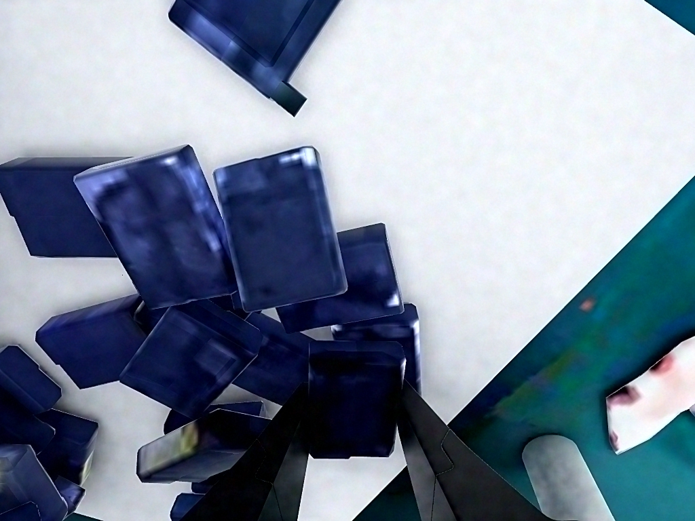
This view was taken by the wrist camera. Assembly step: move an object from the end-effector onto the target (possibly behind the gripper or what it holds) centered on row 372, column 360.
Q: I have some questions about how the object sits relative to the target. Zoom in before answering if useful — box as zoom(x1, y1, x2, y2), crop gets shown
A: zoom(280, 290, 470, 480)
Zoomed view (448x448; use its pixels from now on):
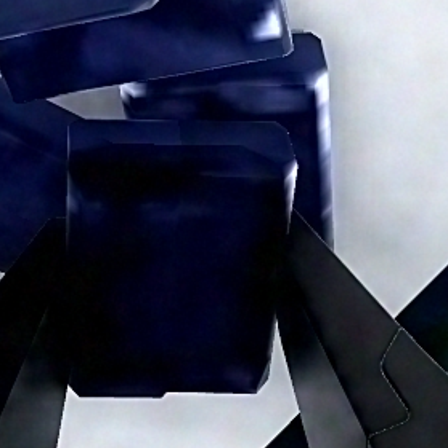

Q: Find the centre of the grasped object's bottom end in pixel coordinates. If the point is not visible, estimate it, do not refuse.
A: (168, 231)

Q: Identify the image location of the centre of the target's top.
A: (188, 195)

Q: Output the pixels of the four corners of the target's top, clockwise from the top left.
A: (127, 93), (222, 87), (243, 285), (160, 289)

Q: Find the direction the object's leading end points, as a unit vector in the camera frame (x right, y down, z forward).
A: [-0.05, -0.41, 0.91]

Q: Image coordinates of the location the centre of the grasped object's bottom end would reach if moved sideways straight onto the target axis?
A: (188, 224)

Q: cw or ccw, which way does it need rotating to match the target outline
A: ccw

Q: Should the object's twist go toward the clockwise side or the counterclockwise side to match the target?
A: counterclockwise

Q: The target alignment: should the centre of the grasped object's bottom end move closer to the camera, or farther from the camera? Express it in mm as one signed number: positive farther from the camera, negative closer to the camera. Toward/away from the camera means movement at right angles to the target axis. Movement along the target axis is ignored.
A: -1.9

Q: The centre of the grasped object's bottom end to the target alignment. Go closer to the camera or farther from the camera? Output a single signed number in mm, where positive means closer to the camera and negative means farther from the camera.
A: 1.9

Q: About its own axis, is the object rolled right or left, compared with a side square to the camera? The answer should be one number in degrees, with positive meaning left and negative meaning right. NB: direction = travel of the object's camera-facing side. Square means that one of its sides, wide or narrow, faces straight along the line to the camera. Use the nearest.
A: -7

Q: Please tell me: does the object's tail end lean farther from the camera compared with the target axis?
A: No

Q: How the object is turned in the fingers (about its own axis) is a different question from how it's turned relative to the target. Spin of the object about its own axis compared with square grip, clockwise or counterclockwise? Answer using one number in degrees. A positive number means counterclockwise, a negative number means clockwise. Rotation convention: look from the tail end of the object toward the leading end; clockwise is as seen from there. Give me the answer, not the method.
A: -6
